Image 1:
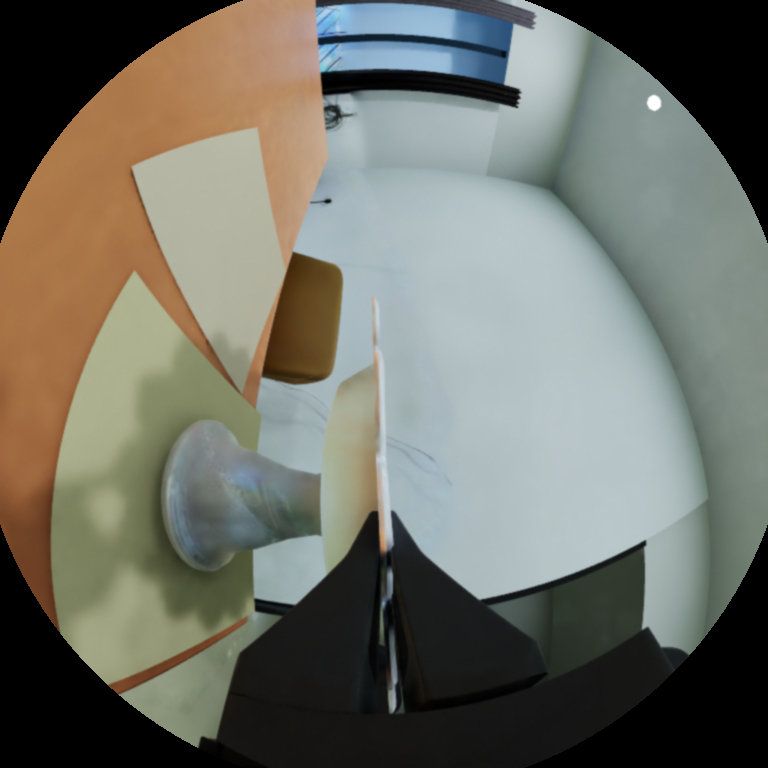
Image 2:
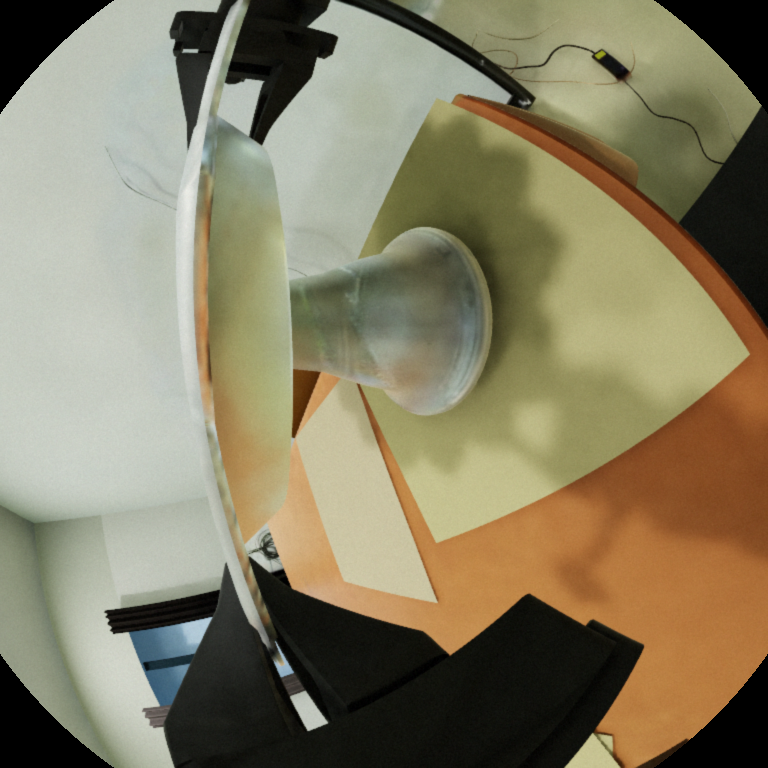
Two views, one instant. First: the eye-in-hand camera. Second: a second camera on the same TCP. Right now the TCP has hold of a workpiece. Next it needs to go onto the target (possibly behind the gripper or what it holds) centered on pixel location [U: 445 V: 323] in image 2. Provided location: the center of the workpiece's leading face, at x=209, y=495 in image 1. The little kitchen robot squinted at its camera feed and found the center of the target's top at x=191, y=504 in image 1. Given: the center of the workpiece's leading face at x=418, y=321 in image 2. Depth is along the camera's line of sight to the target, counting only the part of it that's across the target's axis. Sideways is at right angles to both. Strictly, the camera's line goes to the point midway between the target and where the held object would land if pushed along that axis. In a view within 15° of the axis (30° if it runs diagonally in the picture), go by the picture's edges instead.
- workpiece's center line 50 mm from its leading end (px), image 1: x=256, y=501
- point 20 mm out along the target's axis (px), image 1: x=208, y=508
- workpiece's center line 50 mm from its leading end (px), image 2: x=361, y=321
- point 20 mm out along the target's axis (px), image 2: x=425, y=323
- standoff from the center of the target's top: 12 mm
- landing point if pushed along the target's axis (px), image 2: x=430, y=321
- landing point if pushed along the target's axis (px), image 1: x=200, y=494
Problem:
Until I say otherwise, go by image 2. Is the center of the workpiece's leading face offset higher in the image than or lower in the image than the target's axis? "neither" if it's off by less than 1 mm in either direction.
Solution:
higher
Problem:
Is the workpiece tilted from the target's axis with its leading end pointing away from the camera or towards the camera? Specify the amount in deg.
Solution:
towards, 1°
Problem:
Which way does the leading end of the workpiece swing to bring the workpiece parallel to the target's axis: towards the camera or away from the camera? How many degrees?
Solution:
away, 1°
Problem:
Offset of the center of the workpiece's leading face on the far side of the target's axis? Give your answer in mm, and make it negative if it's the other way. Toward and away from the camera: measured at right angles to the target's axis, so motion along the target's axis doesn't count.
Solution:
18
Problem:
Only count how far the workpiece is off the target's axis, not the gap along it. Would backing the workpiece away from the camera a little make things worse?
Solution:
Yes
